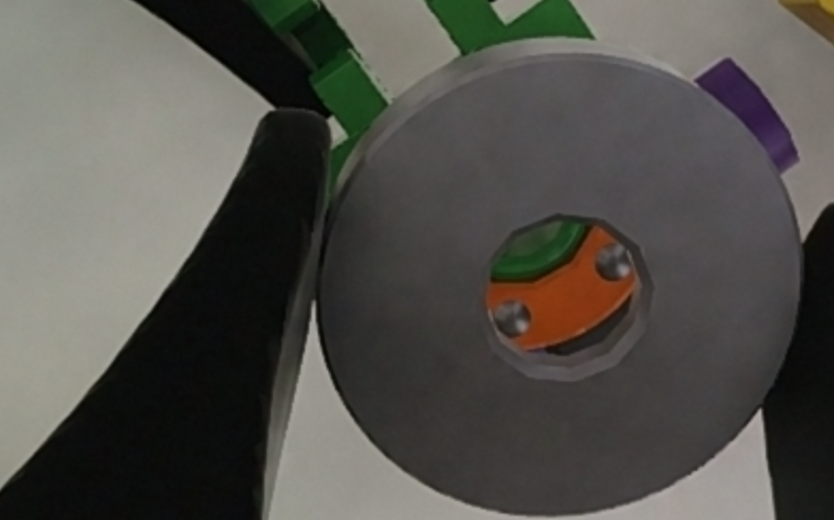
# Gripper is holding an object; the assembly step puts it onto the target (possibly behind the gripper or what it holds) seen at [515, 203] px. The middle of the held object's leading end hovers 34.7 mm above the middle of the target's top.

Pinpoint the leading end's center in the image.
(551, 263)

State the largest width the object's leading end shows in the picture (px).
456 px

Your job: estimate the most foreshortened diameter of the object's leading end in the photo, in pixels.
427 px

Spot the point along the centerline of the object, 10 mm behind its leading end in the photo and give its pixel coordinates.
(564, 297)

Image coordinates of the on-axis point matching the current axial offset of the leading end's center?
(538, 247)

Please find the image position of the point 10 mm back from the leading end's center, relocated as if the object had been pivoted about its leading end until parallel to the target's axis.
(561, 282)

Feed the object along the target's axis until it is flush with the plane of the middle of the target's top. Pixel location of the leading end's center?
(525, 216)

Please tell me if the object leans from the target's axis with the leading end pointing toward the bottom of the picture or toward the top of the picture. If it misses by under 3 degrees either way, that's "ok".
Up

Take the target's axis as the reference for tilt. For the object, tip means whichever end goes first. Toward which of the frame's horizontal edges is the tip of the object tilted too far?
Toward the top edge

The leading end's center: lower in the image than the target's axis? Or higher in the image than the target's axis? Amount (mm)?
Lower, 2 mm

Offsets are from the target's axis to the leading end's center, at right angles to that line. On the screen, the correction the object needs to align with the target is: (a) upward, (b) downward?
(a) upward
